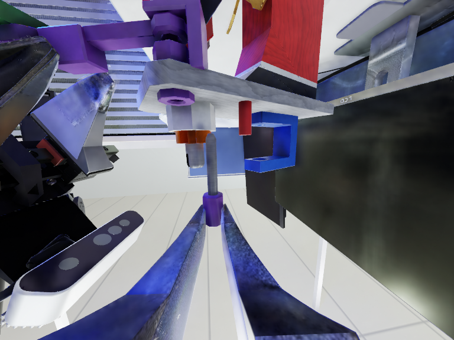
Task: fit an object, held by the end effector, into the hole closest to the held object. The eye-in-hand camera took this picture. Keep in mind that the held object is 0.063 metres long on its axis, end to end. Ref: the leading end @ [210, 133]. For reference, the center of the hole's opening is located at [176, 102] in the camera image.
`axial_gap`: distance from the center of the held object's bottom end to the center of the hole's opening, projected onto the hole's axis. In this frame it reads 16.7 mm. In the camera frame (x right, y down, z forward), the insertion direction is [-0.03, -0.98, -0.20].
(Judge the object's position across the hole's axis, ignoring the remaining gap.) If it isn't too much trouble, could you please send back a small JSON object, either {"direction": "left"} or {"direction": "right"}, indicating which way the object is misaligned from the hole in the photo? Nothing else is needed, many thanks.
{"direction": "right"}
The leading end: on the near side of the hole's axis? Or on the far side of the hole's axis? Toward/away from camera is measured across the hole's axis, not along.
far side
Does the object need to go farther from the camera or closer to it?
Closer to the camera, by 8.1 mm.
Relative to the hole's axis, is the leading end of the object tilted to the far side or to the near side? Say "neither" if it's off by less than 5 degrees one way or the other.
neither
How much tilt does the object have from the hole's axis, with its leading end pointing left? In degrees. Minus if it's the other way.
-1
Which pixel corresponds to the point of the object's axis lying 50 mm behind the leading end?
[213, 205]
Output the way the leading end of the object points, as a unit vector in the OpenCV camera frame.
[-0.02, -0.98, -0.19]
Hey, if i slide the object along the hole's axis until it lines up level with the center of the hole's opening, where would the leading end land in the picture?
[209, 106]
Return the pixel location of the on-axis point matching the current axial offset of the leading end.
[179, 133]
